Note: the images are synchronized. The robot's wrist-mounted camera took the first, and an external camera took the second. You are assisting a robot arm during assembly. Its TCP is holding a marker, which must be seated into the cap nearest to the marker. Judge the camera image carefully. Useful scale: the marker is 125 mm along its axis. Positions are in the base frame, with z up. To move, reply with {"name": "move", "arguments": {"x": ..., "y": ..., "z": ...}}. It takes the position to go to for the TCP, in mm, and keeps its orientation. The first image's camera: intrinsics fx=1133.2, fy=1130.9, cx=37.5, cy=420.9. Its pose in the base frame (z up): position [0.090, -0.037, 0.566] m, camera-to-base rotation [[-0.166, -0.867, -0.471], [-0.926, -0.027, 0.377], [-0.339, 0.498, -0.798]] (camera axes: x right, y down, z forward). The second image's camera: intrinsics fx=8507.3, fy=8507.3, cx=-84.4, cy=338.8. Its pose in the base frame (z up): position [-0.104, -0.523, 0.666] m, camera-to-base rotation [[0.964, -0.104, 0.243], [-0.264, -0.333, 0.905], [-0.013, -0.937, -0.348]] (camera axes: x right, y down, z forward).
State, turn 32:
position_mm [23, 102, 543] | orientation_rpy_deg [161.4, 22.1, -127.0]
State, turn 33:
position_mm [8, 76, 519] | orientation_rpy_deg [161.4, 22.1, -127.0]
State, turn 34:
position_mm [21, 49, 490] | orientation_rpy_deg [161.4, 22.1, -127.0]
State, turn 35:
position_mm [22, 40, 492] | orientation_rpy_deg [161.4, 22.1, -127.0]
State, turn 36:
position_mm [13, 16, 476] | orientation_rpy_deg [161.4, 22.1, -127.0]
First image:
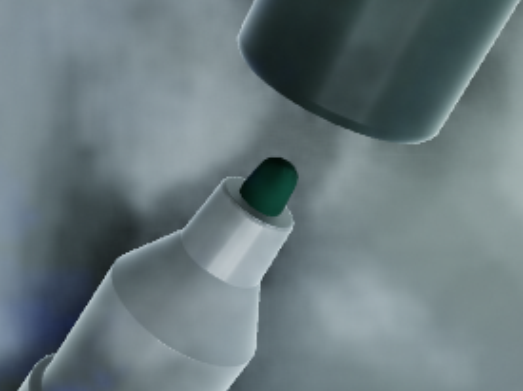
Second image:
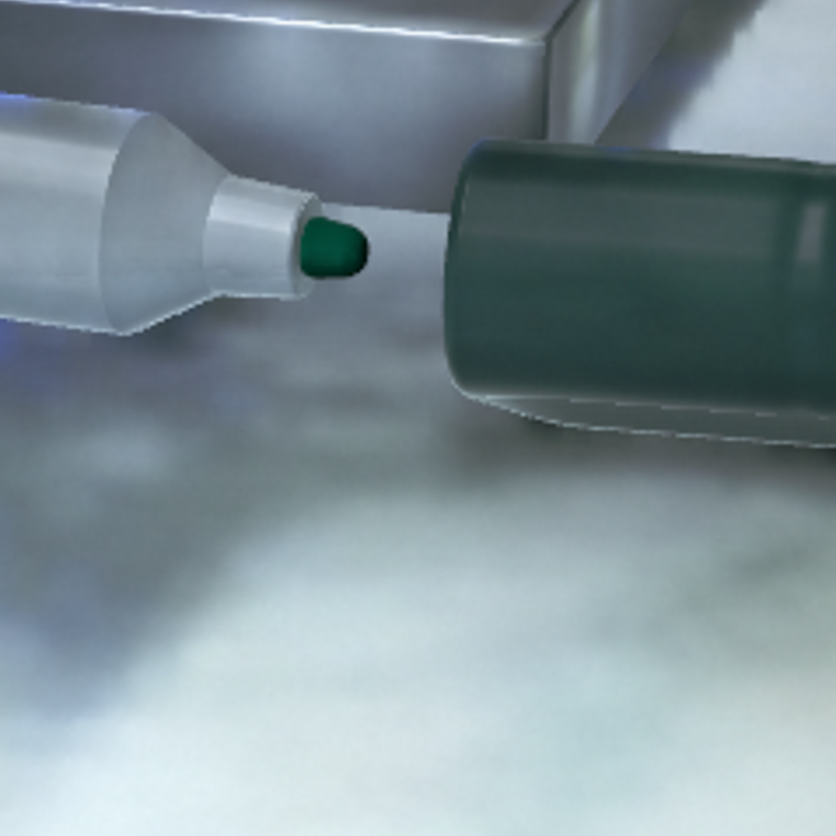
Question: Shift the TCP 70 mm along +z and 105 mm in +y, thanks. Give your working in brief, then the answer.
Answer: Now at [13, 16, 476]
Move by [0, 105, 70]
x: 13 + 0 = 13
y: 16 + 105 = 121
z: 476 + 70 = 546
Final answer: {"name": "move", "arguments": {"x": 13, "y": 121, "z": 546}}
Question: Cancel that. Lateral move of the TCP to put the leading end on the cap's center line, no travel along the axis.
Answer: {"name": "move", "arguments": {"x": 13, "y": 16, "z": 476}}
